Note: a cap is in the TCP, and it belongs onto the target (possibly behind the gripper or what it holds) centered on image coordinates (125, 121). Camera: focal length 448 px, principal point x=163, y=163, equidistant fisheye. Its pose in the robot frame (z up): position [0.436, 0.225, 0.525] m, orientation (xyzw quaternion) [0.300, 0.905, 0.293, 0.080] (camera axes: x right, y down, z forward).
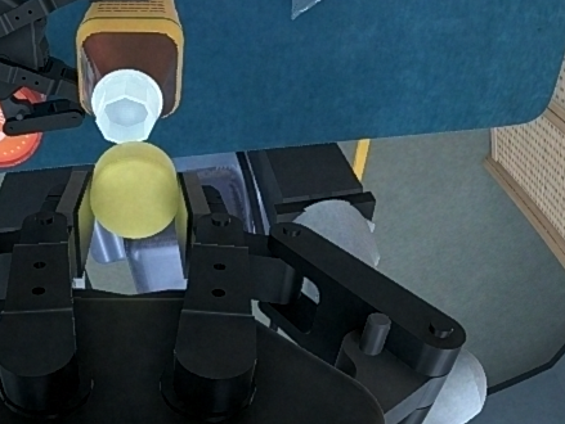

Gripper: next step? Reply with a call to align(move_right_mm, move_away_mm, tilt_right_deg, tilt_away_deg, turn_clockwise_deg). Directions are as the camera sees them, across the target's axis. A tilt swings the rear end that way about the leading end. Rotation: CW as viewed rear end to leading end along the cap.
align(-5.0, -4.5, 0, 14, 0)
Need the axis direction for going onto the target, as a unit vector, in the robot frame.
[0.00, 0.00, -1.00]
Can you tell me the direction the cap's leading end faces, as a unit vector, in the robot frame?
[0.17, 0.18, -0.97]
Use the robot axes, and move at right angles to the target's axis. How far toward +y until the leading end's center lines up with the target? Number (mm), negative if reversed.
-7
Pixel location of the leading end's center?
x=134, y=180
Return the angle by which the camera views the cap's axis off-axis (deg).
23
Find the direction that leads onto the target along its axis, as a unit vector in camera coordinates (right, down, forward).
[-0.03, -0.58, 0.82]
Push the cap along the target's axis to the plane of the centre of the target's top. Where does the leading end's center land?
x=136, y=130
